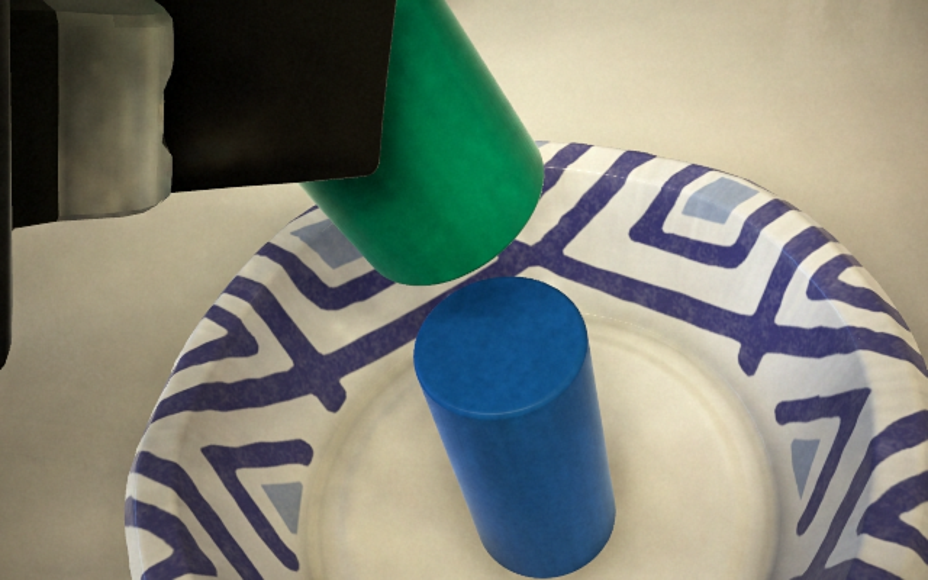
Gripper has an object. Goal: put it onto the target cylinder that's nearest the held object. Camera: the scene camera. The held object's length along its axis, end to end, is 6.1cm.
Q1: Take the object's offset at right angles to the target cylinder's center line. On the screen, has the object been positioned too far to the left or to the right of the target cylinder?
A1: It has been positioned too far to the left.
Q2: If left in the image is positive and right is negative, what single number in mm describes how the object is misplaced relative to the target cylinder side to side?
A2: +1 mm
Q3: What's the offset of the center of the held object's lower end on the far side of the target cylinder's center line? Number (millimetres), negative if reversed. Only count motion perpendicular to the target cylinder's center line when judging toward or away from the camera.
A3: -1
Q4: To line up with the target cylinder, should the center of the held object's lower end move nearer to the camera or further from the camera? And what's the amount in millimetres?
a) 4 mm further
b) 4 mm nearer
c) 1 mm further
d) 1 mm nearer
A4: c
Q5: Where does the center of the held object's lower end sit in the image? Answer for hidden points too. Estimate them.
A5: [454, 205]
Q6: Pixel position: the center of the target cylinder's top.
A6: [498, 340]
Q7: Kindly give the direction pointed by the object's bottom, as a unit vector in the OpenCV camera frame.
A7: [0.46, 0.55, 0.69]
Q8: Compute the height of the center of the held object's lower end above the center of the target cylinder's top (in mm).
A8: 34
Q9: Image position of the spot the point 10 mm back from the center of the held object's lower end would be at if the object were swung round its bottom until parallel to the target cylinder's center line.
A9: [439, 152]
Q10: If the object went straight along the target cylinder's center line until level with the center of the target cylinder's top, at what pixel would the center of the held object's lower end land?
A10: [492, 349]
